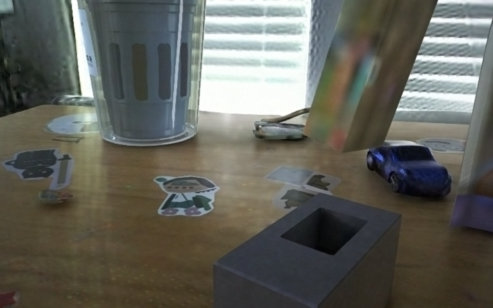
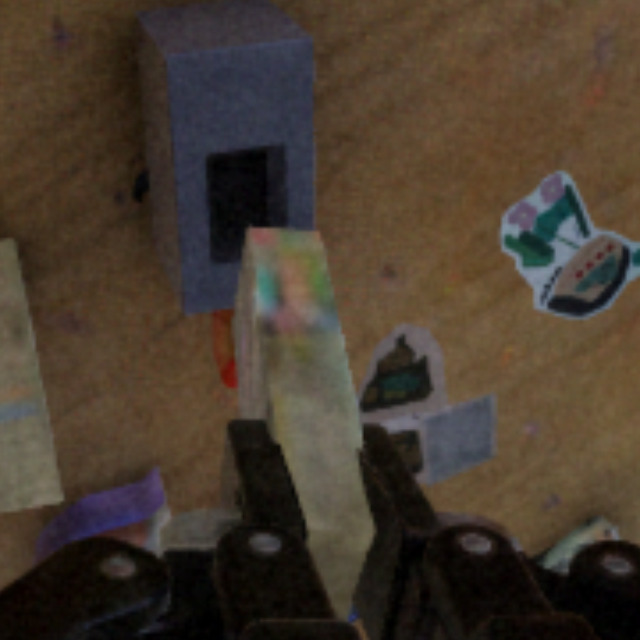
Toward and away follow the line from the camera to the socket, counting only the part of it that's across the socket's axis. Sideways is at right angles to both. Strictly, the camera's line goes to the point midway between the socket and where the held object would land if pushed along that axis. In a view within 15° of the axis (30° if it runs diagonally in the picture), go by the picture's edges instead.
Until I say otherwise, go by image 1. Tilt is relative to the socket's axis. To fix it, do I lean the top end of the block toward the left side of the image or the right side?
Left side

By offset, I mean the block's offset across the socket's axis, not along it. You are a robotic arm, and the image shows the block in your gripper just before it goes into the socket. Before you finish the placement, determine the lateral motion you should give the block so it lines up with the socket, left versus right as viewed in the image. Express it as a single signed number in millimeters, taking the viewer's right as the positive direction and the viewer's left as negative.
-3.2 mm
